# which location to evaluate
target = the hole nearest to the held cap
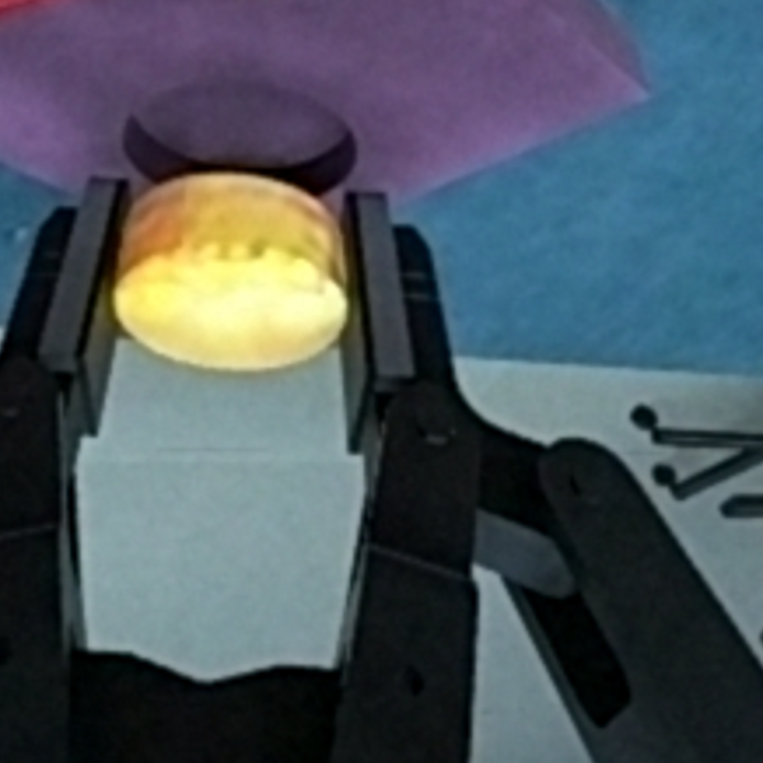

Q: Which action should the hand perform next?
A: Swing the held cap's rear end 10° farther from the camera, pivoting on its leading end. Move the held cap 3.2 mm closer to the camera. Then slide it straight in.

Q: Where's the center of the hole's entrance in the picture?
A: [238, 152]

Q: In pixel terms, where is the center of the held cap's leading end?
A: [231, 236]

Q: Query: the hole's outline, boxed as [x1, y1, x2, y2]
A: [121, 80, 357, 209]

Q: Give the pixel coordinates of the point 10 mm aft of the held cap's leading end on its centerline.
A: [228, 284]

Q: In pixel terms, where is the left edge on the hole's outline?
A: [121, 143]

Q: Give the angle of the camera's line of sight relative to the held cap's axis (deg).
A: 53

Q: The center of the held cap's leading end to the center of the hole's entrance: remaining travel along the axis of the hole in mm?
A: 15.8 mm

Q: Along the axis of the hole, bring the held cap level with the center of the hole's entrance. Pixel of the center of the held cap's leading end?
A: [237, 161]

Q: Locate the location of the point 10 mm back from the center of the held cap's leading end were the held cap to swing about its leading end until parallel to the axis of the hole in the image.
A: [227, 289]
